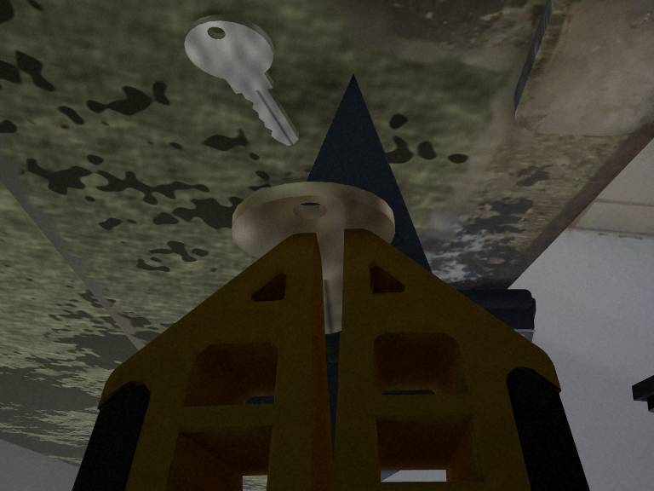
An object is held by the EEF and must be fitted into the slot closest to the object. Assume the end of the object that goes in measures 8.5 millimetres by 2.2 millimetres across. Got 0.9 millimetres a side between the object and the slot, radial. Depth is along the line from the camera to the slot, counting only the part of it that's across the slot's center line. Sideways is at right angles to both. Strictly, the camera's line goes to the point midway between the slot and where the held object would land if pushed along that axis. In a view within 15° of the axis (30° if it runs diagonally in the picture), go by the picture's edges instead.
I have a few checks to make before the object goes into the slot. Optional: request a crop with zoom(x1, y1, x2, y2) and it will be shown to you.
zoom(270, 300, 390, 420)
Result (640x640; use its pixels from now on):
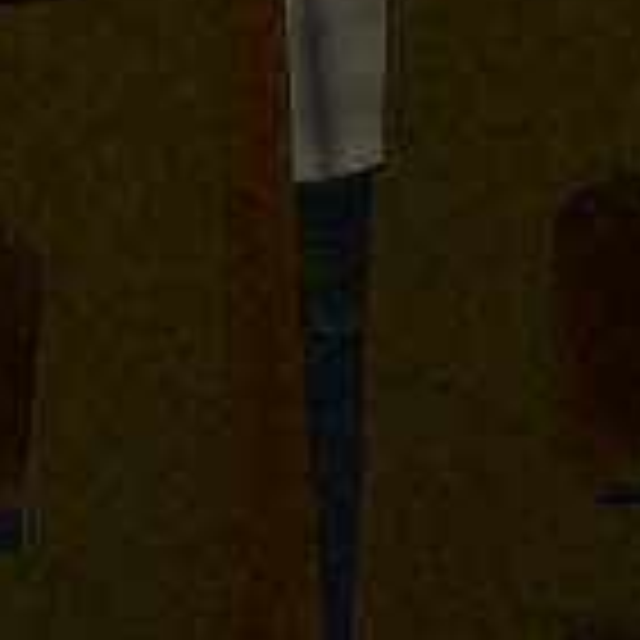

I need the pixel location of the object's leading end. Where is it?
[314, 154]

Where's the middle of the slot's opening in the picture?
[393, 290]

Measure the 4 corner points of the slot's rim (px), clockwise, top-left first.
[284, 248], [507, 247], [506, 334], [280, 334]

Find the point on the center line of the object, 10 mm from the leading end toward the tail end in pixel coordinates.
[301, 73]

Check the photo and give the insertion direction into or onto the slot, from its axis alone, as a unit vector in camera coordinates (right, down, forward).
[0.16, 0.41, 0.90]

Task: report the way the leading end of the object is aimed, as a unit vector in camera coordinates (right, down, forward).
[0.05, 0.43, 0.90]

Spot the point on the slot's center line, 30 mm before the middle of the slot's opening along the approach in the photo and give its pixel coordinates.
[282, 79]

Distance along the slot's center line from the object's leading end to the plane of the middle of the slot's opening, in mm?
18.3 mm

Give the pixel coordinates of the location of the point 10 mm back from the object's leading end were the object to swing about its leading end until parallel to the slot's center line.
[272, 76]

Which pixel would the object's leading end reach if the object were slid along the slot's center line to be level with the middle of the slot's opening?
[378, 276]

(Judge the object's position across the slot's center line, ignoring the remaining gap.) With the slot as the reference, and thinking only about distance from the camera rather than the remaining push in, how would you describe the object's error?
Further from the camera than the target

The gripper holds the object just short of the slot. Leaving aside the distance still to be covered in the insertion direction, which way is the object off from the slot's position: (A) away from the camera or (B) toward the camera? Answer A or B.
A

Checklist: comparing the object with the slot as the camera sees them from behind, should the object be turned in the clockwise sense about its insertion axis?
Yes

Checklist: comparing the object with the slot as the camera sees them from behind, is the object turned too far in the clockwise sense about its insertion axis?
No

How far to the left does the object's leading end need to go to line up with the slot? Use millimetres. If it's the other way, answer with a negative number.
-0.3

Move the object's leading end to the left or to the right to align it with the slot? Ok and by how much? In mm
0.3 mm right
